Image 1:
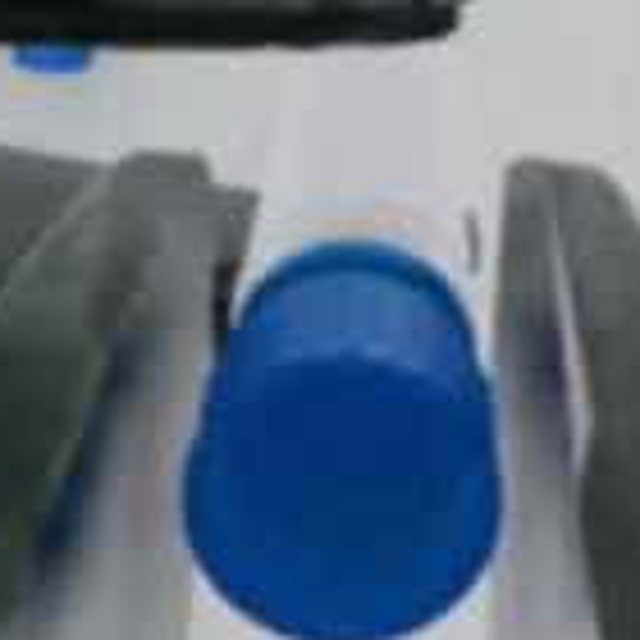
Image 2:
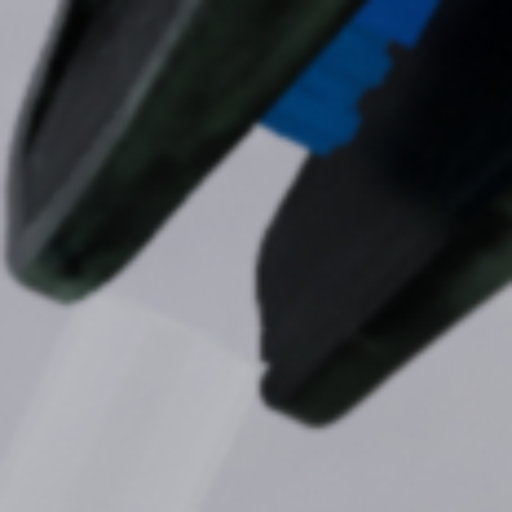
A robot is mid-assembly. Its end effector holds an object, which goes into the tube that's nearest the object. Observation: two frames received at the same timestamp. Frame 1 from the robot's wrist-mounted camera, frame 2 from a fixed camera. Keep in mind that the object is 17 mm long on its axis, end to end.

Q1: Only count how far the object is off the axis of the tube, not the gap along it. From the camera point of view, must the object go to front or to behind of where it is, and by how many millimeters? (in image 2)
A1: To front, 2.5 mm
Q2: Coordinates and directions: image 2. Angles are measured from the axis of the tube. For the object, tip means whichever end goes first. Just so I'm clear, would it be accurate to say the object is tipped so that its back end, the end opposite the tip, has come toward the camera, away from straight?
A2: Yes
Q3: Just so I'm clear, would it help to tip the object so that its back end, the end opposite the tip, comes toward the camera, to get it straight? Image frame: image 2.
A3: No
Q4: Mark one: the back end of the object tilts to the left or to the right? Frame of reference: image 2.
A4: right
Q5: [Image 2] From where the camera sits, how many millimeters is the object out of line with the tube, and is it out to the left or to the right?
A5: 0.8 mm, to the left
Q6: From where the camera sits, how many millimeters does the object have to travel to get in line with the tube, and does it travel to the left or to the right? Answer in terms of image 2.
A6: 0.8 mm, to the right
